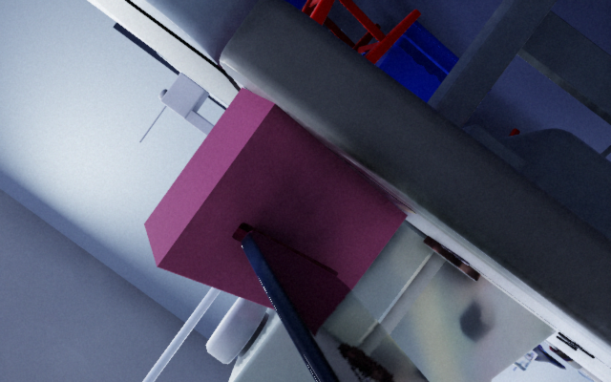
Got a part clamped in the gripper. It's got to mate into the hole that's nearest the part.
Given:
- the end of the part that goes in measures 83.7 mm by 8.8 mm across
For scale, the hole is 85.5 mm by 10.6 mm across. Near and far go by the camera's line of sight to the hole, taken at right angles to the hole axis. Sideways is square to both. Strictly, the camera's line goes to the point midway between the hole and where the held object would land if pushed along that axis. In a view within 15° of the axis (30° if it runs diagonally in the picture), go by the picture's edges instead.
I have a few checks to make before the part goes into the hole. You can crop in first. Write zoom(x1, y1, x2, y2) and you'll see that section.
zoom(130, 92, 420, 382)
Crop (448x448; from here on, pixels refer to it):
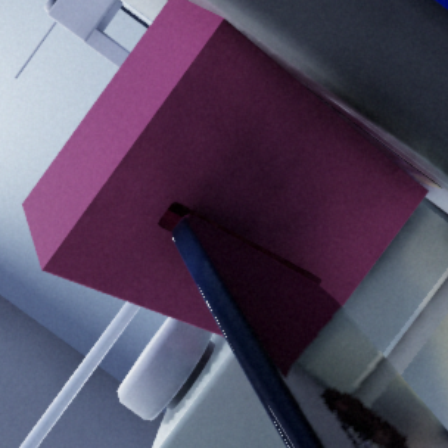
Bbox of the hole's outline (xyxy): [155, 200, 323, 298]
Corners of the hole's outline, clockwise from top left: (174, 200), (323, 279), (308, 298), (155, 225)
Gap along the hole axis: 0.0030 m

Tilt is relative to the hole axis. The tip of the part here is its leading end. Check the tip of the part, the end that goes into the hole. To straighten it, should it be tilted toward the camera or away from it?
Toward the camera
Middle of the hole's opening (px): (249, 255)
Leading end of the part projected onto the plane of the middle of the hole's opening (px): (249, 254)
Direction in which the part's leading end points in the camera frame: [-0.41, -0.37, 0.84]
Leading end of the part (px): (253, 259)
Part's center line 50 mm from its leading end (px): (315, 342)

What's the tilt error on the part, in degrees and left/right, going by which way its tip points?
2° right

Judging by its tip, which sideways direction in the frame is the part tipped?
Right
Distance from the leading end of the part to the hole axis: 0.0003 m
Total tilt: 5°
